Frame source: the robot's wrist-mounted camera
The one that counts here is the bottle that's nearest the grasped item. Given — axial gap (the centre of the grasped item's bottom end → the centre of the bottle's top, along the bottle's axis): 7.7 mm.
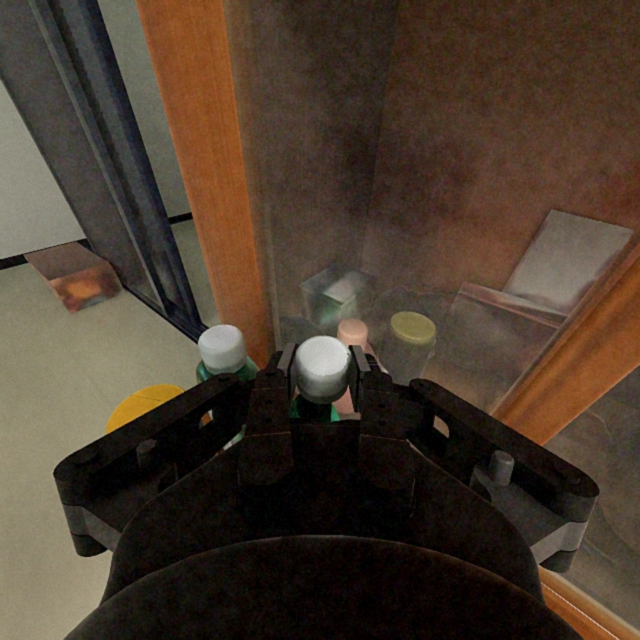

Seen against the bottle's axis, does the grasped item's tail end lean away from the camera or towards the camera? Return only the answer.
Towards
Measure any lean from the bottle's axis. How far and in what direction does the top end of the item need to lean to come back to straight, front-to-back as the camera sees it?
6° away from the camera
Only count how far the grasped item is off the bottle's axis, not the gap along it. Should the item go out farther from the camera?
No
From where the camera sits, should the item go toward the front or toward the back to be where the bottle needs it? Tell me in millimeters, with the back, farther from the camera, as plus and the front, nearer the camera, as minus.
-12.3 mm
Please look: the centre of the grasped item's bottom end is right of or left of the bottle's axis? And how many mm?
Right, 5.0 mm
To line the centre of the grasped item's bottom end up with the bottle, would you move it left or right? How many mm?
Left, 5.0 mm
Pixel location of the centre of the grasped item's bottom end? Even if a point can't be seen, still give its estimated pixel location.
(322, 379)
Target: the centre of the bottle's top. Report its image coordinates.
(312, 404)
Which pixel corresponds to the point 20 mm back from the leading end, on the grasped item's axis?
(323, 359)
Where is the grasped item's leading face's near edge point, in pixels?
(321, 404)
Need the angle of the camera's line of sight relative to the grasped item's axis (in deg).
32°
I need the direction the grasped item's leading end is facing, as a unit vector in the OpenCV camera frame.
[-0.03, 0.70, 0.71]
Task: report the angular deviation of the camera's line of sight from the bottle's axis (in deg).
33°
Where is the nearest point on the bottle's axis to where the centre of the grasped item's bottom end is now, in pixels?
(312, 396)
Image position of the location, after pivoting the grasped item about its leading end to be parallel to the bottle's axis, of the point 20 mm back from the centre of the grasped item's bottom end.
(323, 356)
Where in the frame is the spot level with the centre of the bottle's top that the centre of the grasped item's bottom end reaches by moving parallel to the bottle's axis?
(321, 387)
